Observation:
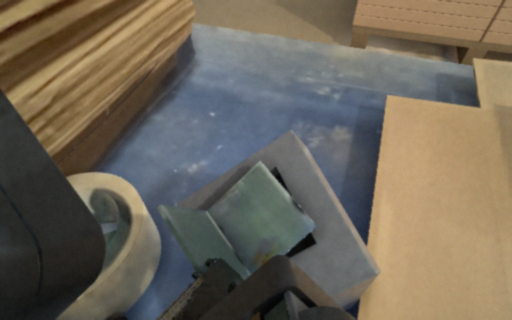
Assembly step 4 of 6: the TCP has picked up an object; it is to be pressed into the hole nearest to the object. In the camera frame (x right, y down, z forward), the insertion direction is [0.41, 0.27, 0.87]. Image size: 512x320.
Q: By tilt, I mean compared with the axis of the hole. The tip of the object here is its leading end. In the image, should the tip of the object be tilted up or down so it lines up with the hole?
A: down
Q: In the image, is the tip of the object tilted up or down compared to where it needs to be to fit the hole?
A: up
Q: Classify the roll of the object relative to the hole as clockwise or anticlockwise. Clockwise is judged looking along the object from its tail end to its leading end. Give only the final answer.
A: anticlockwise
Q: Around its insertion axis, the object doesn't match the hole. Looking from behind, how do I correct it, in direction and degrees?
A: Clockwise by 12°
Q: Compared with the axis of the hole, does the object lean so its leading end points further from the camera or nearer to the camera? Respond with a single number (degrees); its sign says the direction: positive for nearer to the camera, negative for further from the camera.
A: -4
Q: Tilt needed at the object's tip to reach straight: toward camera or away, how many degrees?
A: Toward, 4°
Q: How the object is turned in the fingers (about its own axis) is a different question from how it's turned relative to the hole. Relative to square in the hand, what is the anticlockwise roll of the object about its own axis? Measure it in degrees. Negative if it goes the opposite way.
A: +1
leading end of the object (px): [257, 219]
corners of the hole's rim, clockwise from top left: [213, 205], [276, 166], [316, 243], [243, 282]
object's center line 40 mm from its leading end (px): [223, 215]
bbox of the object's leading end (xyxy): [206, 161, 317, 282]
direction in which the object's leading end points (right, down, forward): [0.35, 0.22, 0.91]
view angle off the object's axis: 21°
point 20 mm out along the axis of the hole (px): [243, 219]
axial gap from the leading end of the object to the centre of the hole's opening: 4.5 mm
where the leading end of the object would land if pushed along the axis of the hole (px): [261, 220]
